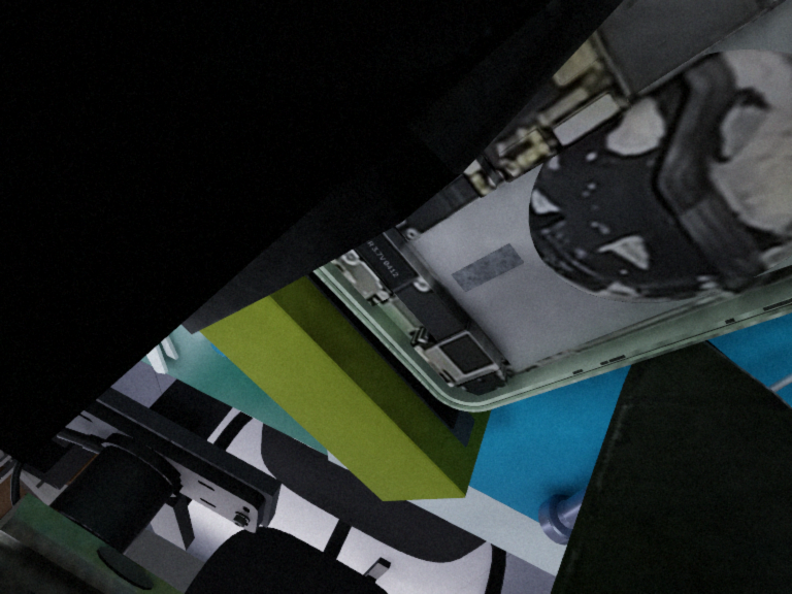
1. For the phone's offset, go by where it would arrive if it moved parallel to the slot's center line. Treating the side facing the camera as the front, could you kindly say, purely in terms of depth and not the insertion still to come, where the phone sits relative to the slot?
In front of it
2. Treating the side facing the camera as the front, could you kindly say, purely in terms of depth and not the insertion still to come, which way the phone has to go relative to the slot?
Toward the back
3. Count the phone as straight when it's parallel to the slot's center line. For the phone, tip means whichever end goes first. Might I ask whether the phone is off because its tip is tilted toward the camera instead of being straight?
Yes
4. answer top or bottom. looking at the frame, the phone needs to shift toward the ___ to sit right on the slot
bottom
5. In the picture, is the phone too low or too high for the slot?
It's too high in the picture.
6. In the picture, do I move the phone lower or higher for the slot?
Move it lower in the picture.
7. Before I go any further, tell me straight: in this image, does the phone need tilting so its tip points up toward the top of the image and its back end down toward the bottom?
Yes
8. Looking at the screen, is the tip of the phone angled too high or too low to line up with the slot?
Too low
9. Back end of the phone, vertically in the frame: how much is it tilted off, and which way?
4°, up
